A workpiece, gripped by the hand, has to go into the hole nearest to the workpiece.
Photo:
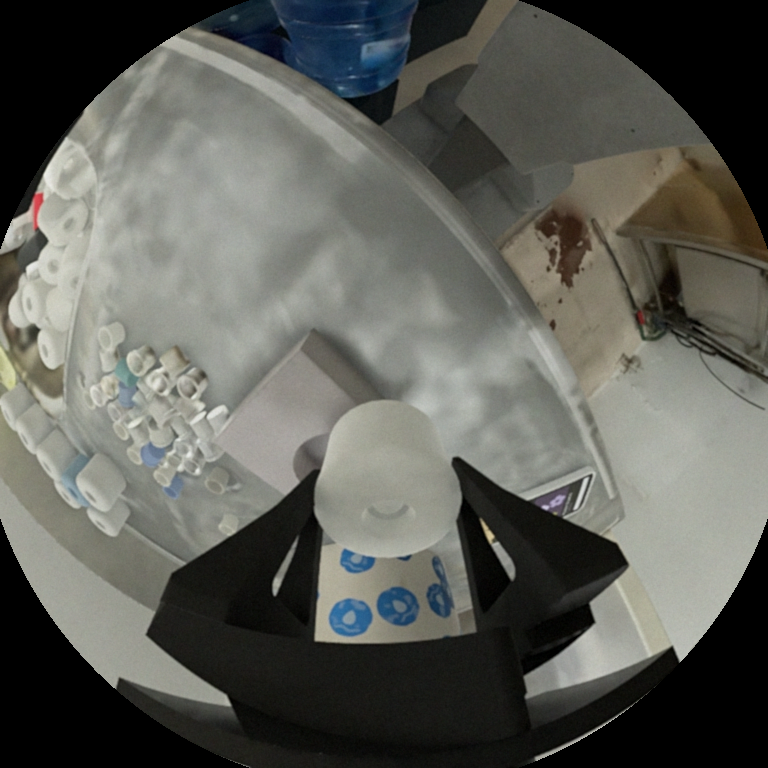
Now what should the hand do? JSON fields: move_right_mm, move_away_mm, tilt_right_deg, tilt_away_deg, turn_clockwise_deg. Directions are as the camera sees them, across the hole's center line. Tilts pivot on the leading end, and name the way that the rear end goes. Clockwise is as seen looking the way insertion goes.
{"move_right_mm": -24.4, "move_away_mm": 29.4, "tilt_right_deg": 2, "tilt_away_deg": 8, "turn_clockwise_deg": 0}
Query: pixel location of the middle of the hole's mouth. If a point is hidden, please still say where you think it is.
[340, 470]
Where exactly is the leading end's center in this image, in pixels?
[384, 452]
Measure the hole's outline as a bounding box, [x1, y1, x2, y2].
[292, 432, 389, 501]
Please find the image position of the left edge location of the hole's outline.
[293, 468]
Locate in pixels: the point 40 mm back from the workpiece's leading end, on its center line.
[388, 506]
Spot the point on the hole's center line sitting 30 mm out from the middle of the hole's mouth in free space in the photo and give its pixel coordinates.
[336, 509]
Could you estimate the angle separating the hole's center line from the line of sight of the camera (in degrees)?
45 degrees
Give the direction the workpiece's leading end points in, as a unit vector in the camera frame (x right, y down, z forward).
[-0.03, -0.32, 0.95]
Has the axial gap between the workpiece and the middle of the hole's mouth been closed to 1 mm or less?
No
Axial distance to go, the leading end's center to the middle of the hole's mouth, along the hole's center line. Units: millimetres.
15.2 mm
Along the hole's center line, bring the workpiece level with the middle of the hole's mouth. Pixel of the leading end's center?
[383, 434]
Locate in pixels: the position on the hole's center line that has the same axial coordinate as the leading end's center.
[338, 489]
